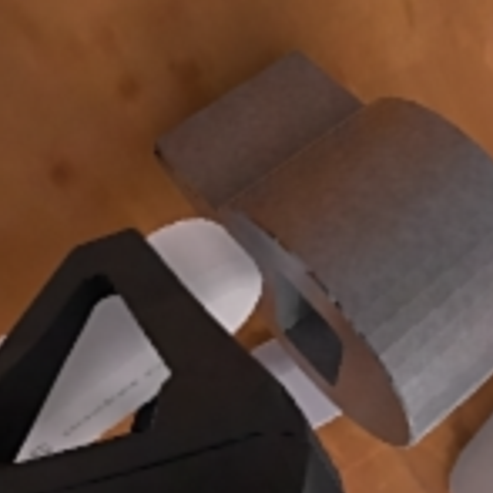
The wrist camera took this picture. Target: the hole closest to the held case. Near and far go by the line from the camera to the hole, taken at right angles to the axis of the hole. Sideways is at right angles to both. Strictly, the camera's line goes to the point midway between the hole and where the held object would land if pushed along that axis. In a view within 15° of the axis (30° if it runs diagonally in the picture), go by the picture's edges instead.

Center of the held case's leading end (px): (242, 253)
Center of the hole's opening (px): (307, 333)
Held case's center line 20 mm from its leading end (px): (166, 309)
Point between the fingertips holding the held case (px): (146, 306)
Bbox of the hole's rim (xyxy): [275, 264, 345, 391]
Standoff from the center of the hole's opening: 1 mm
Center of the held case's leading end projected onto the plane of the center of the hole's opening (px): (247, 249)

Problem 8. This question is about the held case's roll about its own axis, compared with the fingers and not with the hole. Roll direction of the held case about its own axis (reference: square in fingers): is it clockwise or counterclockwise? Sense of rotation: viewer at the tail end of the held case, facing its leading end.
Clockwise

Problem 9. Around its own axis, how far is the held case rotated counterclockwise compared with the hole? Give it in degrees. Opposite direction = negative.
+1

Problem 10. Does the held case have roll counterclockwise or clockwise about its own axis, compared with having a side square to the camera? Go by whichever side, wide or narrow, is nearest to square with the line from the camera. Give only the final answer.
Counterclockwise
